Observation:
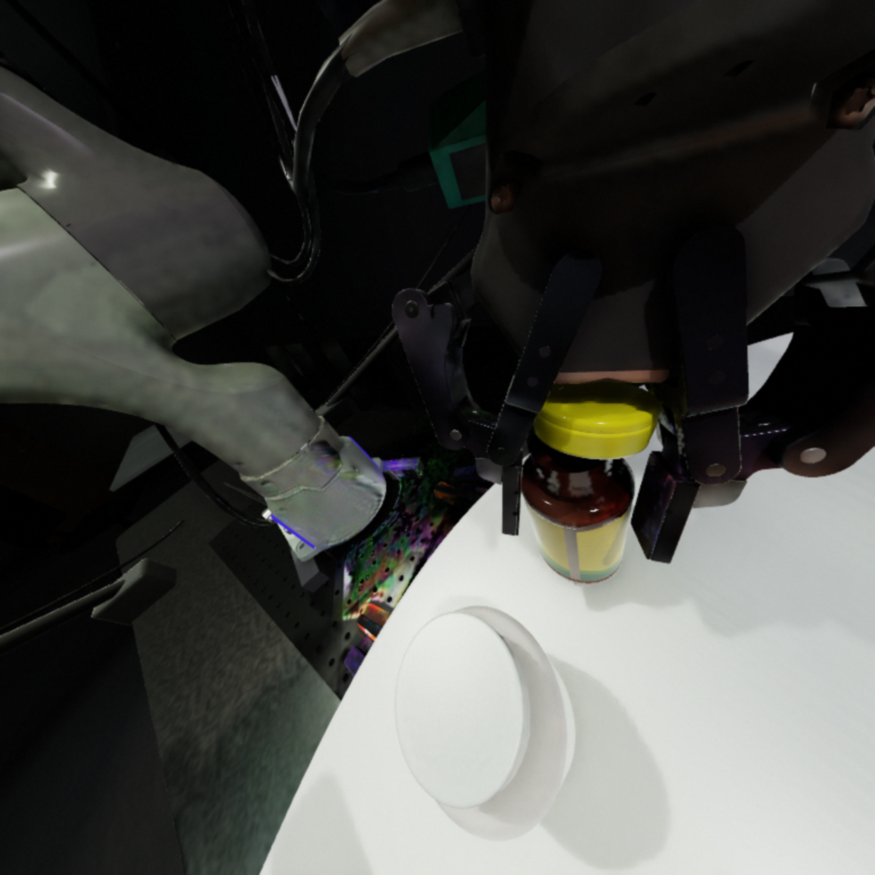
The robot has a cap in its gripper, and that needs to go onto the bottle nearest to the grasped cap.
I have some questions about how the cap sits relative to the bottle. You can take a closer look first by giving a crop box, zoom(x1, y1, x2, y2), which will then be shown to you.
zoom(490, 290, 740, 540)
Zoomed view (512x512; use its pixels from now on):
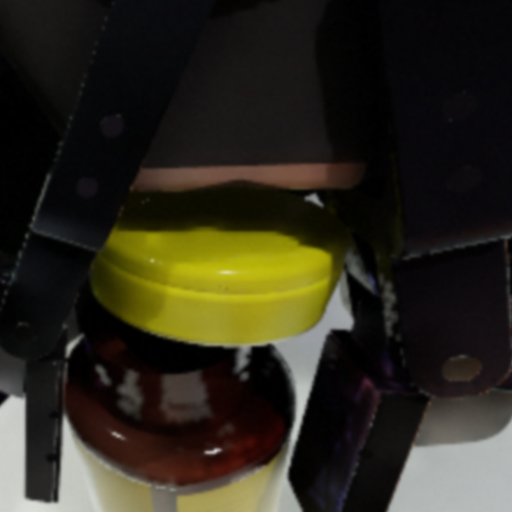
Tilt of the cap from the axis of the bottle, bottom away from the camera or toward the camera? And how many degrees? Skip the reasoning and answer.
toward, 14°
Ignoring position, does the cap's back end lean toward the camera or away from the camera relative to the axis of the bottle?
away
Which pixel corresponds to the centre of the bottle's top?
(160, 313)
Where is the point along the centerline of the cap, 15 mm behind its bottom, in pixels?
(211, 213)
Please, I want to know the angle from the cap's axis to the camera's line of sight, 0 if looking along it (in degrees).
61°
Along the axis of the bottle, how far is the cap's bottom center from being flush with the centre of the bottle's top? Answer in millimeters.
8.1 mm
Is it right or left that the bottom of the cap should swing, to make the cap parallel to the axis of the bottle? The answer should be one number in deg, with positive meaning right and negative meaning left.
10
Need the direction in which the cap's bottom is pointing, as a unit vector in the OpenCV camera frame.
[0.14, 0.84, 0.52]
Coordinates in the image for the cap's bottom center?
(197, 285)
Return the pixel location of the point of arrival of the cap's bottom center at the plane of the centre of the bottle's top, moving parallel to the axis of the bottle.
(198, 313)
